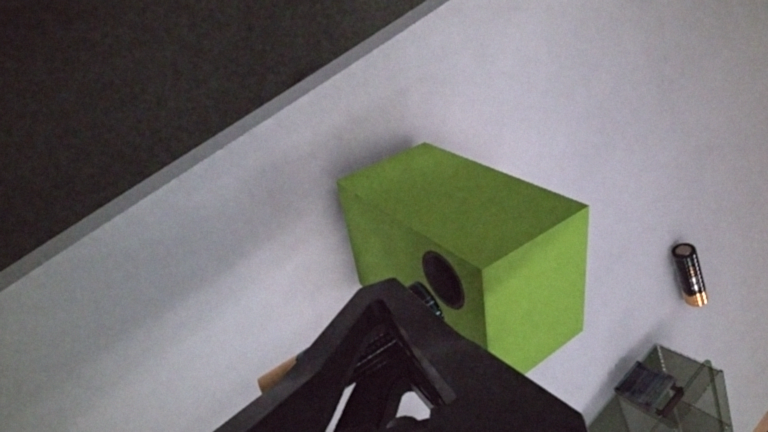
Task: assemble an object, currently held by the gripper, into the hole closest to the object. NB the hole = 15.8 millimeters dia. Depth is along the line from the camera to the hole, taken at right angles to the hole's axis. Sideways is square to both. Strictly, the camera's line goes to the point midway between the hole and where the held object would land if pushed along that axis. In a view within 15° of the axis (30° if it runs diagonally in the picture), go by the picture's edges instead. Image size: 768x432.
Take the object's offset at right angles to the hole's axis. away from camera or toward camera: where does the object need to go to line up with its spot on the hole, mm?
away from camera, 3 mm
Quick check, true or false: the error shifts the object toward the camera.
True
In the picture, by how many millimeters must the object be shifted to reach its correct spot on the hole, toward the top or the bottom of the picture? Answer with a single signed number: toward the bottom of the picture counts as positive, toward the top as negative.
-3 mm
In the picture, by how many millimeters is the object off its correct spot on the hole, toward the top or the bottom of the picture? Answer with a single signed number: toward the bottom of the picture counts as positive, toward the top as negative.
+3 mm
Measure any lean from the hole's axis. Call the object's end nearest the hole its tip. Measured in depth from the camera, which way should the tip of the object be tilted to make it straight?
Away from the camera
